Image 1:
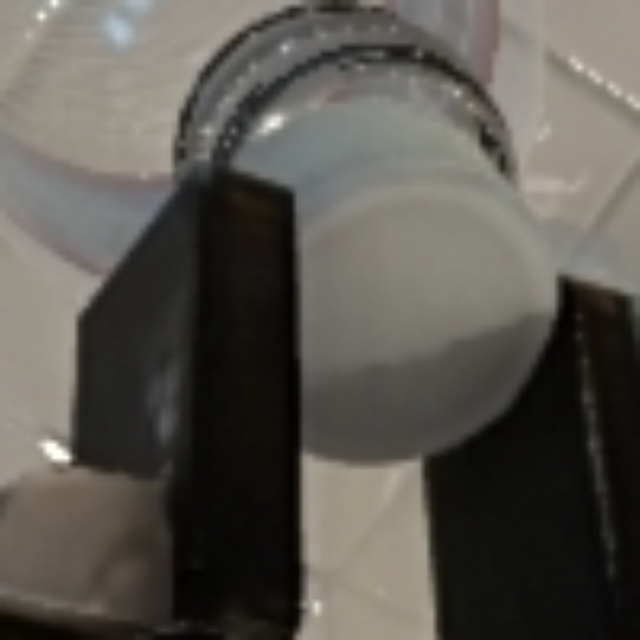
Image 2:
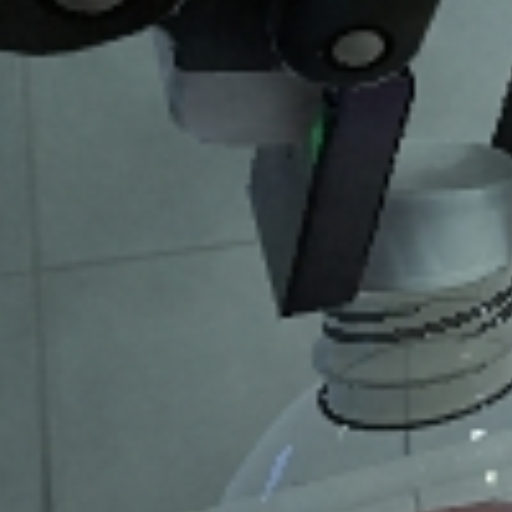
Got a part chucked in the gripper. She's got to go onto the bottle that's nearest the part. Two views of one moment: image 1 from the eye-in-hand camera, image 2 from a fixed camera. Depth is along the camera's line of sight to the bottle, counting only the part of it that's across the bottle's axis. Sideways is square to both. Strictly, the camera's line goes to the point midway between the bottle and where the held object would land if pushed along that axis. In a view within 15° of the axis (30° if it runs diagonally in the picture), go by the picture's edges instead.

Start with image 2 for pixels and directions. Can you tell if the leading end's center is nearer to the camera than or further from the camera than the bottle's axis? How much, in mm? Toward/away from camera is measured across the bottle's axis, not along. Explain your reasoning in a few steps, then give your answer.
Image 2: leading end at [415, 252], bottle at [426, 263]
Image 1: leading end at [350, 250], bottle at [380, 213]
Let g be the gap along the axis, d the offset away from image 2's camera, and s the offset to the right in image 2
s ≈ -1.3 mm
In image 2 it looks 1.6 mm out along the axis: 0.94 g + 0.35 d = 1.6
In image 1 it looks -3.7 mm across the axis (right is positive): 0.98 d + 0.19 s = -3.7
Solving: g = 3.0 mm, d = -3.5 mm
Answer: nearer, 3.5 mm
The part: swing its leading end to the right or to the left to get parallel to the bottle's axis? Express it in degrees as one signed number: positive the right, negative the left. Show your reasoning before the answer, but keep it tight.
Leading end at [415, 252]
10 mm back along its center line: [420, 182]
If it were straight, that would be at [414, 181]
The difference has a component of 5.8 px to the right
At about 8.37 px/mm, that's 5.8 / 8.37 = 0.7 mm
Its rear end leans asin(0.7 / 10) = 4° that way, so its leading end points to the left
Answer: 4
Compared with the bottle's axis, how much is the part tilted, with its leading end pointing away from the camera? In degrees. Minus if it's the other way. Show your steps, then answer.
If it were straight, the part would be seen about 70° from end-on
It's seen about 67° from end-on
Its rear end leans 70 - 67 = 3° nearer to the camera, so its leading end points further from the camera
Answer: 3
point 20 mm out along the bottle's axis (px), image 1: [461, 307]
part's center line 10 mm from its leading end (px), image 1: [389, 308]
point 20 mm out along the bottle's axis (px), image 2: [425, 125]
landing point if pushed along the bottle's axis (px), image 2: [415, 273]
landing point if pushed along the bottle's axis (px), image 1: [339, 236]
